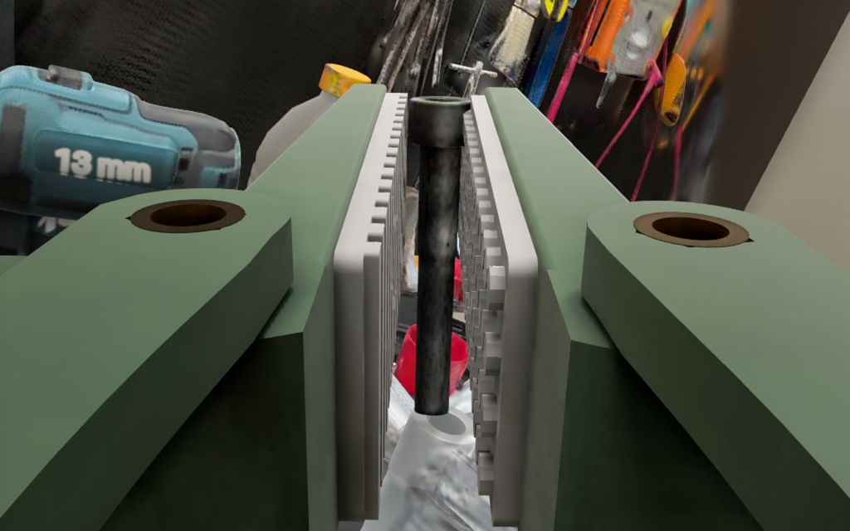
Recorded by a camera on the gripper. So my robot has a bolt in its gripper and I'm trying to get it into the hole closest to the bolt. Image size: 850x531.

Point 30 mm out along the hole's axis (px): (517, 259)
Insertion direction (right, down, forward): [-0.34, 0.87, 0.35]
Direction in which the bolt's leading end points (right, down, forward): [-0.03, 0.94, 0.35]
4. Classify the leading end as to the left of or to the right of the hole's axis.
Left
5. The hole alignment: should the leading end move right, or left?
Right
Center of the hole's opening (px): (446, 421)
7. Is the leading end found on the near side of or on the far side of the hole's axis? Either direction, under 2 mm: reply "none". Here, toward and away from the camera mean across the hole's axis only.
Near side
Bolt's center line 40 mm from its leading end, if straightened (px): (529, 182)
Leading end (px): (431, 412)
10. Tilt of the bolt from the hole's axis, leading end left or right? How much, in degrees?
Right, 18°
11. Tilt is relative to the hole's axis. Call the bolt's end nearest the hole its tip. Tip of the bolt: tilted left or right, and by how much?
Right by 18°
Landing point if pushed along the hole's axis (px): (426, 424)
